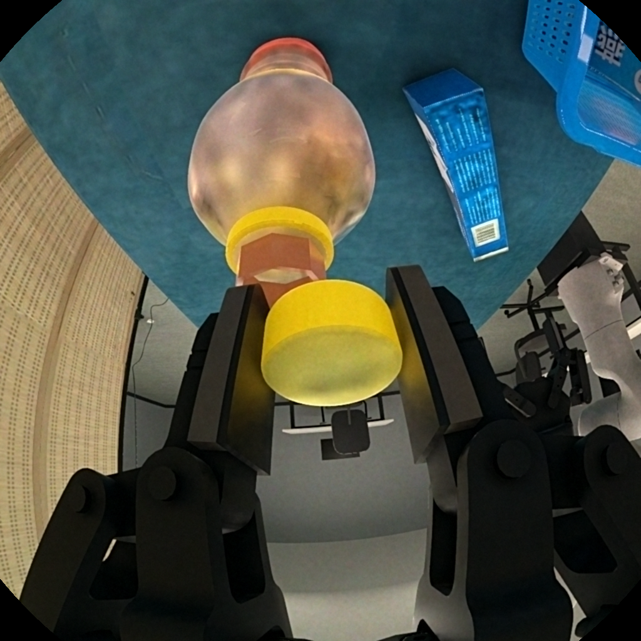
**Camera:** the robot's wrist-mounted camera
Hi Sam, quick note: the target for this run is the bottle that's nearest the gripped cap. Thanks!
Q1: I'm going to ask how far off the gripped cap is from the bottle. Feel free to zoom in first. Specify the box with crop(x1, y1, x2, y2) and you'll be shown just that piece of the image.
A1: crop(190, 230, 460, 500)
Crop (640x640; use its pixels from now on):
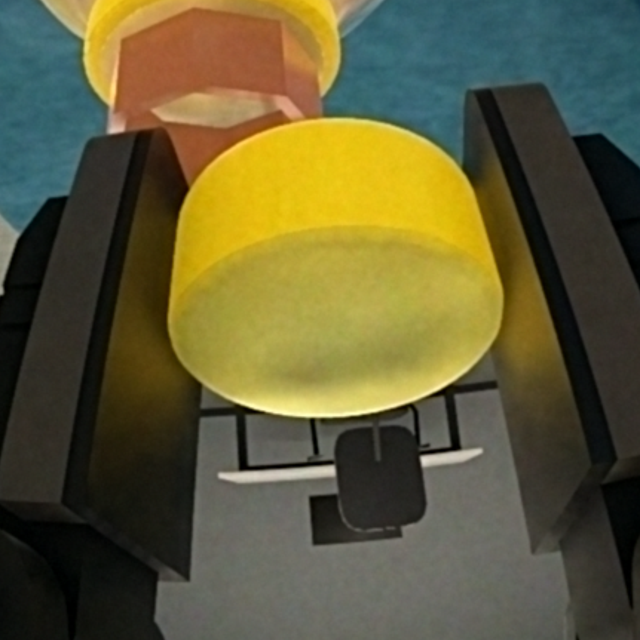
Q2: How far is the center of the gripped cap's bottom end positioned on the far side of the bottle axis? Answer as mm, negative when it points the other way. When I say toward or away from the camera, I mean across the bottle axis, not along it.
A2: -1
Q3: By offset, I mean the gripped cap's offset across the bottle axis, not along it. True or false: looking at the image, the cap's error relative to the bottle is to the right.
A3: True
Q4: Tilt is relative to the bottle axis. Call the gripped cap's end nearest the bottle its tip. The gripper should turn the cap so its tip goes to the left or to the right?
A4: So the tip goes to the left.
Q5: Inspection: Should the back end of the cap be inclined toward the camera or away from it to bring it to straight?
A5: The back end should be inclined 18° away from the camera.
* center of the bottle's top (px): (212, 150)
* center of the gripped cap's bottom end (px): (328, 229)
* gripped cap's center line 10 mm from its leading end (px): (335, 311)
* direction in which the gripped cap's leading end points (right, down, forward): [-0.05, -0.72, 0.69]
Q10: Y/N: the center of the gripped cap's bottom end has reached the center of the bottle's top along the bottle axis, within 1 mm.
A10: no
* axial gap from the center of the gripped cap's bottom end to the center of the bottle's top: 11 mm
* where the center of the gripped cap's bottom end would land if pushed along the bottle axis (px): (319, 138)
